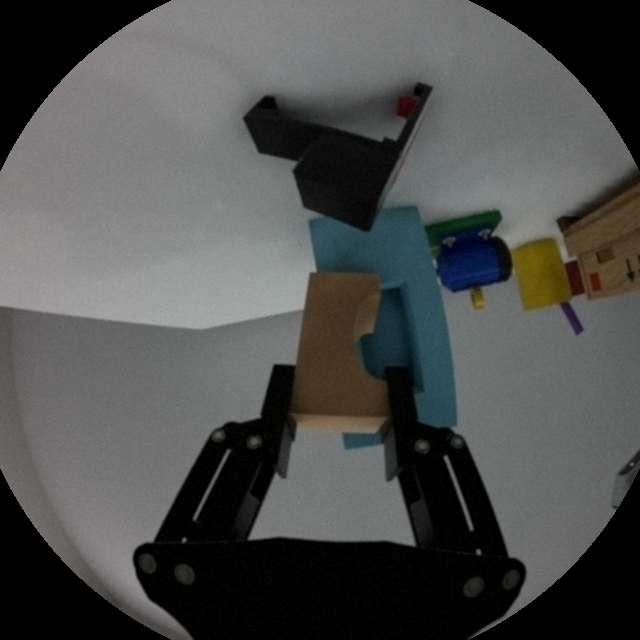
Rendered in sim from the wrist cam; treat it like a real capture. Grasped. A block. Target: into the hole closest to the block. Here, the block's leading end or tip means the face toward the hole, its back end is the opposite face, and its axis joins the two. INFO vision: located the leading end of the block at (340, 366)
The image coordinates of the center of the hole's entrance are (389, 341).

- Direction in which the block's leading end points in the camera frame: [0.06, 0.59, 0.81]
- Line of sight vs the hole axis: 11°
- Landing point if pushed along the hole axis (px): (341, 362)
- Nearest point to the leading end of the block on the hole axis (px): (396, 341)
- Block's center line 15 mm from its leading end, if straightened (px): (340, 370)

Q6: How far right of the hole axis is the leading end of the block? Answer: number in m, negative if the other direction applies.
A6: -0.0248

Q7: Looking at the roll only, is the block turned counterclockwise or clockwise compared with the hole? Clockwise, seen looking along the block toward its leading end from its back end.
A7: Clockwise

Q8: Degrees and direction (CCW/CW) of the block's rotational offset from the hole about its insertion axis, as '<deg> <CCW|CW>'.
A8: 11 CW

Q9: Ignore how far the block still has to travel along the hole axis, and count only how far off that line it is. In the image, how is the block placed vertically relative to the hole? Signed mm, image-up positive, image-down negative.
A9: -10.8 mm

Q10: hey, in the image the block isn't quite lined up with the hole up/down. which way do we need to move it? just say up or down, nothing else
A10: up

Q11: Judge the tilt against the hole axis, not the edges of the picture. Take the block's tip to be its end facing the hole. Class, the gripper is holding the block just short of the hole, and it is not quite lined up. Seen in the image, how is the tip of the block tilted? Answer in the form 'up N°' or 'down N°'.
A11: down 31°

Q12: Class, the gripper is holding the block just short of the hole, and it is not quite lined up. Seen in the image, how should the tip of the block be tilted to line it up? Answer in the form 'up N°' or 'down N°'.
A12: up 31°
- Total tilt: 31°
